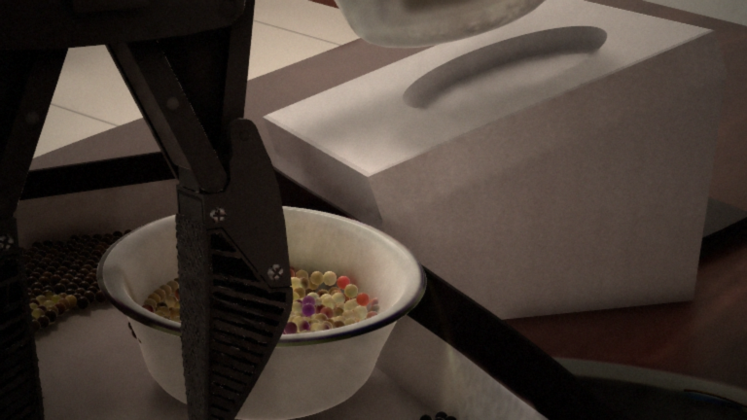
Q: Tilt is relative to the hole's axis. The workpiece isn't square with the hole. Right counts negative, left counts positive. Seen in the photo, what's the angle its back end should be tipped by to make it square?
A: 4.1°

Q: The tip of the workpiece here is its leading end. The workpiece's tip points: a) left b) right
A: a

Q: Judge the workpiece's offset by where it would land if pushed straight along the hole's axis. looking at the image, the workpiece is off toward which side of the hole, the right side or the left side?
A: the left side

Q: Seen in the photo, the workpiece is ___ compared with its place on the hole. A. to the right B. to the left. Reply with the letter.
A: B

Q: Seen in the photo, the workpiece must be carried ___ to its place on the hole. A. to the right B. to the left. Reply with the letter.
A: A

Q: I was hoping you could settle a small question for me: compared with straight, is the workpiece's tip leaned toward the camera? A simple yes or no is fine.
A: Yes

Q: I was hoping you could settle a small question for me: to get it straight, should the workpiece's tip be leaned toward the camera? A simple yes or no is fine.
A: No

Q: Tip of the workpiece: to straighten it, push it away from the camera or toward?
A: Away

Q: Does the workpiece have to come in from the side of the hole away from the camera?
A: No

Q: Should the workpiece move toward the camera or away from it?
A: away
